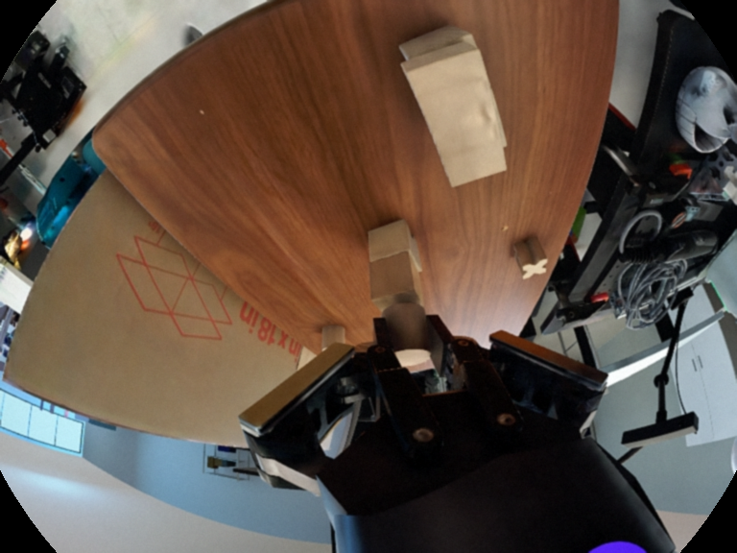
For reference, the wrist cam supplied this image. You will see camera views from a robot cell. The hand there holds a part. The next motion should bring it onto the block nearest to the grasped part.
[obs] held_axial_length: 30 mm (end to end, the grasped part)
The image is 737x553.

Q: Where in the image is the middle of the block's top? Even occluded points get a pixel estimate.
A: (399,304)

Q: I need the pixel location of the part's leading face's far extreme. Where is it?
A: (404,324)

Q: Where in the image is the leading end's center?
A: (403,314)

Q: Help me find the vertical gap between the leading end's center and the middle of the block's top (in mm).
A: 8.3

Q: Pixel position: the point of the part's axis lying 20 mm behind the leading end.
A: (406,342)

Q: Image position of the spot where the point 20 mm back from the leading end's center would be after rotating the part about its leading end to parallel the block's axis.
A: (406,343)

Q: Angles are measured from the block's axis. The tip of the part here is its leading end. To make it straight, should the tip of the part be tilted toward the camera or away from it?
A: The tip should be tilted 3° toward the camera.

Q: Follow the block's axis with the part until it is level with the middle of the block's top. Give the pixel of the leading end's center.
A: (401,302)

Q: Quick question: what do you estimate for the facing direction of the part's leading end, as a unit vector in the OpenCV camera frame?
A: [-0.05, -0.80, 0.60]

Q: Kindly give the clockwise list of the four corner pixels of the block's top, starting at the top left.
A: (370,300), (414,288), (425,308), (386,317)

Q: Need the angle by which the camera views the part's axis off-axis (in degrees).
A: 61

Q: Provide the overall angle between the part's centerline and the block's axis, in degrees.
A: 3
